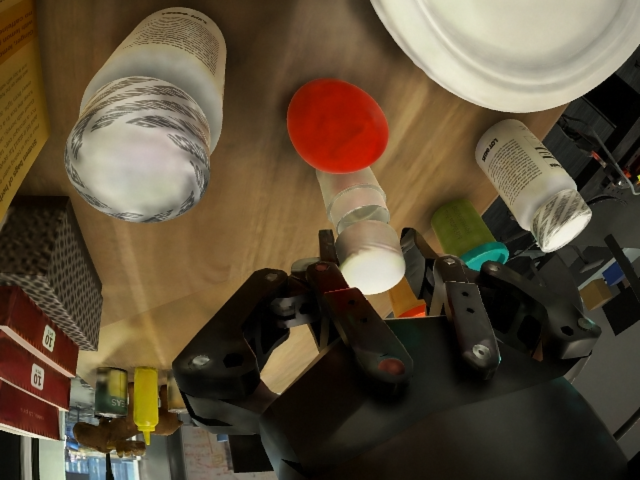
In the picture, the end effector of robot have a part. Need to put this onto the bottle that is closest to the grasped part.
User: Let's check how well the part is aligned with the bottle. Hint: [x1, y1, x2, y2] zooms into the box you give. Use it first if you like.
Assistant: [300, 170, 420, 290]
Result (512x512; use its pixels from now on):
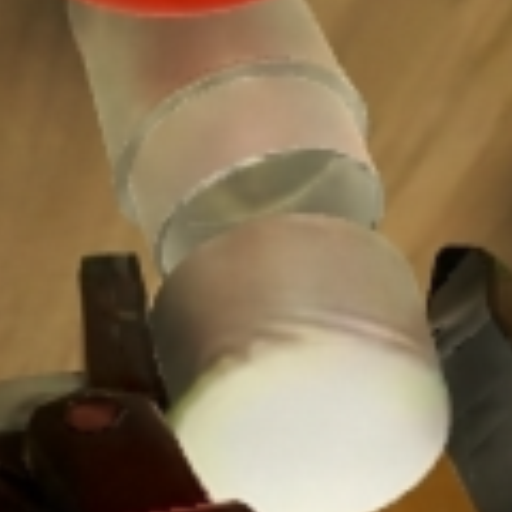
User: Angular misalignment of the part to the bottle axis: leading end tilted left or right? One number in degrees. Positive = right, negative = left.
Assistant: +5
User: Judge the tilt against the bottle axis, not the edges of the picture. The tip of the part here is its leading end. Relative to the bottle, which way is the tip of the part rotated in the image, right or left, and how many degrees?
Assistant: Right, 5 degrees
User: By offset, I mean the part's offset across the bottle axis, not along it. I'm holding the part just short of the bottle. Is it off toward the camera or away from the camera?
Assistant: It's off away from the camera.
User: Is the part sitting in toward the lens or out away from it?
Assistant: out
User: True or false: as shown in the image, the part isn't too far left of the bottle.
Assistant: False
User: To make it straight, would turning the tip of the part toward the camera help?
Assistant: Yes
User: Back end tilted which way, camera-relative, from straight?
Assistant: Toward the camera.
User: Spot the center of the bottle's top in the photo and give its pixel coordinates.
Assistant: (270, 233)
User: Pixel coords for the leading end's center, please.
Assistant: (284, 320)
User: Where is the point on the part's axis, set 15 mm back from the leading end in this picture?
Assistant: (304, 414)
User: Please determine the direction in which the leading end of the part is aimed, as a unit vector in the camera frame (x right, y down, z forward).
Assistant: [-0.06, -0.68, 0.73]
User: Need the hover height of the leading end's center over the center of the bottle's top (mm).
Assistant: 10.5
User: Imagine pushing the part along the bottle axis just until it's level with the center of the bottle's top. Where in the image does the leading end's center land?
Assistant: (260, 252)
